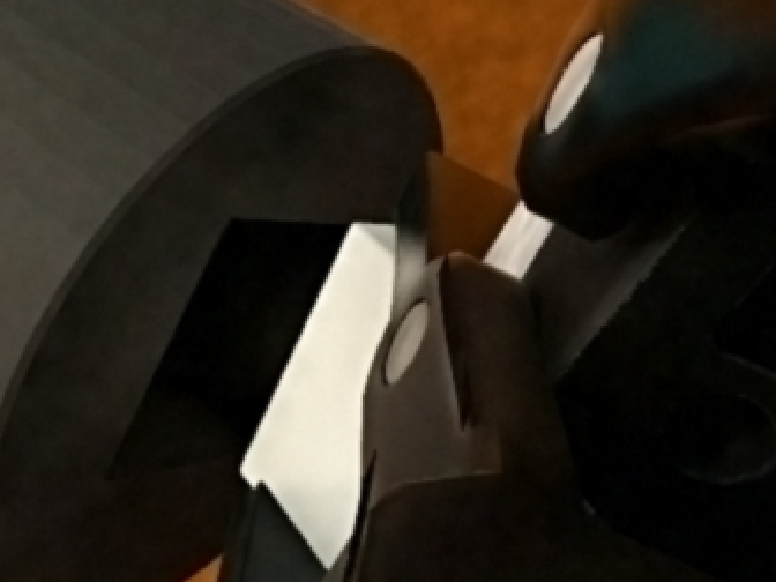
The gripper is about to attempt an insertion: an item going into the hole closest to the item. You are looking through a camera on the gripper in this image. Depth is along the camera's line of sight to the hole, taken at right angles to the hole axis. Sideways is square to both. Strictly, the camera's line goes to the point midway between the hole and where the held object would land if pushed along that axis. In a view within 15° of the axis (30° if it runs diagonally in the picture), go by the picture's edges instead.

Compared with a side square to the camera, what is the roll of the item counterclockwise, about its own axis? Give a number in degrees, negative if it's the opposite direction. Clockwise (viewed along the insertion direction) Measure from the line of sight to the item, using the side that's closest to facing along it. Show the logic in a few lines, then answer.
Across its leading end, its midline runs from (338, 462) to (450, 226)
Square to the camera, that would run from (298, 452) to (486, 244)
So it's rolled about 28° counterclockwise
Answer: 28
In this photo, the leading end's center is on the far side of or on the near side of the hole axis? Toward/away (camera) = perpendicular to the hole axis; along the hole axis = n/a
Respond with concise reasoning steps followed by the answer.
Leading end at (393, 347), hole at (247, 345)
Gap along the axis ≈ 11.0 mm
Pushed straight in, it lands at (299, 281)
Its miss has a component of 6.6 px to the far side
Scale that way ≈ 4.92 px/mm
Offset = 6.6 / 4.92 = 1.3 mm
Answer: Far side
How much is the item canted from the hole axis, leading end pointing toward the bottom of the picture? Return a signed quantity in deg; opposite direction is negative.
-8
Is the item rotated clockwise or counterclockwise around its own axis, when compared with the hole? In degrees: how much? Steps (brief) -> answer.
Across its leading end, its midline runs from (338, 462) to (450, 226)
Matched to the hole, that would run from (327, 462) to (461, 228)
So it's rolled about 7° counterclockwise
Answer: 7° counterclockwise
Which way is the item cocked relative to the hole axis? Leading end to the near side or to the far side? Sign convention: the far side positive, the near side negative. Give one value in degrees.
12
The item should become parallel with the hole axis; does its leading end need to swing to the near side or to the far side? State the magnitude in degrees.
12° to the near side
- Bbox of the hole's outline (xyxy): [101, 217, 372, 482]
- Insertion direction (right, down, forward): [-0.73, -0.41, 0.55]
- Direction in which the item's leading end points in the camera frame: [-0.55, -0.41, 0.72]
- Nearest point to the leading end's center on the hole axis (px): (340, 415)
